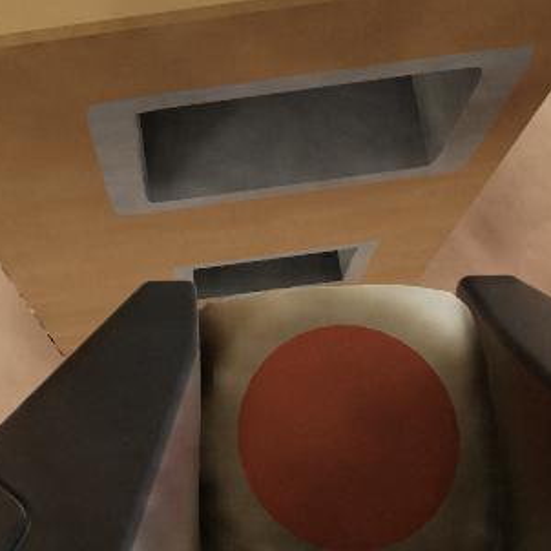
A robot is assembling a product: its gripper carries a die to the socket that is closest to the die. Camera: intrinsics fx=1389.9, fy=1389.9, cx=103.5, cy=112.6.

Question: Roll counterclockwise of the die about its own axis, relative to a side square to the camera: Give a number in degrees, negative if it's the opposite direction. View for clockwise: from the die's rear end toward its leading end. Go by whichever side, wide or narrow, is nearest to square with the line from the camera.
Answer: -5.2
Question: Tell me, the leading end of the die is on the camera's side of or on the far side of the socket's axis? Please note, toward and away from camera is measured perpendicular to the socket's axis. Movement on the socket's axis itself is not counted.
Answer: camera's side
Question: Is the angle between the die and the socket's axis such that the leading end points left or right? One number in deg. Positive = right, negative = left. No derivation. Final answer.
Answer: 5.4
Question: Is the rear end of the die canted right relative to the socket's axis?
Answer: no
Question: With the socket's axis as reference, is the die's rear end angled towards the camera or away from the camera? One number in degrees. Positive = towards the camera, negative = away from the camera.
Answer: -1.0
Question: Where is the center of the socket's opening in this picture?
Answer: (298, 142)
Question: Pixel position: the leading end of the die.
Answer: (323, 304)
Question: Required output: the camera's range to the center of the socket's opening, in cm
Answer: 11.6 cm
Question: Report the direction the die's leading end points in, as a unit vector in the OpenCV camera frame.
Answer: [-0.03, -0.96, 0.29]
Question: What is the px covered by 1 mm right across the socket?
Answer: 12.2
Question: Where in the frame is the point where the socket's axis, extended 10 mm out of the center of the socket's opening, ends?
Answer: (318, 260)
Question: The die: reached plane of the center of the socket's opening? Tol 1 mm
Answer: no
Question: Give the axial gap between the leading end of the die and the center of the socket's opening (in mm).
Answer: 14.1 mm
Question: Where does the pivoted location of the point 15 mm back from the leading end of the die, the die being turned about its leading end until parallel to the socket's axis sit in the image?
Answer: (358, 504)
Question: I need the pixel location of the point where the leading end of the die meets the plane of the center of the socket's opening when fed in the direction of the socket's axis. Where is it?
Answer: (294, 133)
